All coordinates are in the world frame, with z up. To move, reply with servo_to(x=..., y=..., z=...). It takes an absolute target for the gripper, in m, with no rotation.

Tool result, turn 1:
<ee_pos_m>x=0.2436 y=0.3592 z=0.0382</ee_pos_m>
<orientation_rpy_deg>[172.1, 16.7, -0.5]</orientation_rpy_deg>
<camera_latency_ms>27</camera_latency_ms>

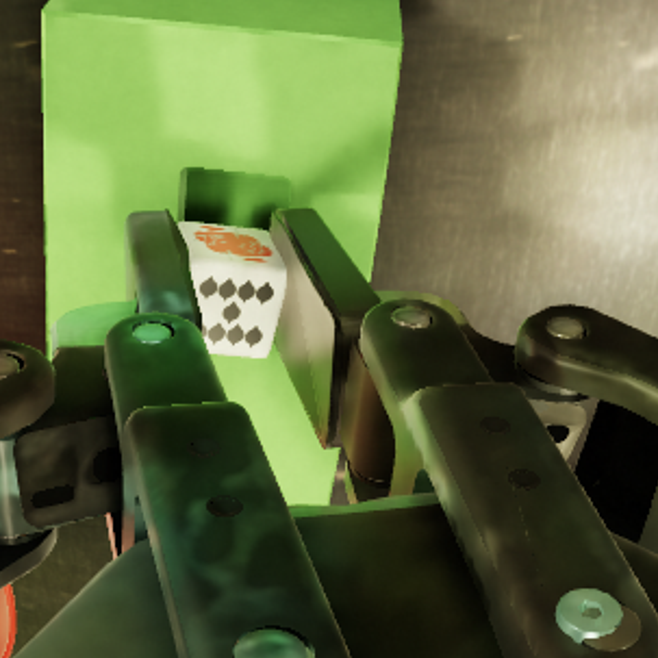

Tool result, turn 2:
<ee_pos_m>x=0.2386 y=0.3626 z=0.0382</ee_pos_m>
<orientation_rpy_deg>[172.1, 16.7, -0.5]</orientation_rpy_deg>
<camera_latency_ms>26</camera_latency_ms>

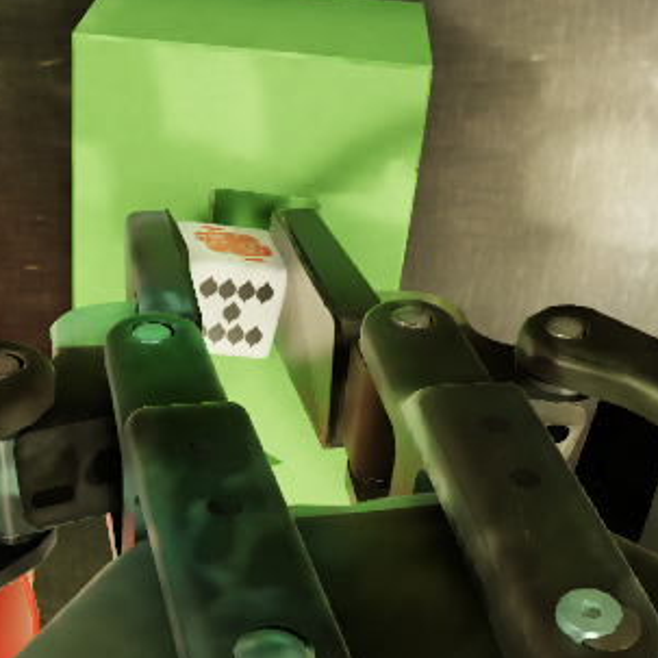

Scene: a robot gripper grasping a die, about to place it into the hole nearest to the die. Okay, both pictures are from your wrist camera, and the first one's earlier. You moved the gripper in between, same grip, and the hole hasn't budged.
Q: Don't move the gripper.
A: servo_to(x=0.2386, y=0.3626, z=0.0382)
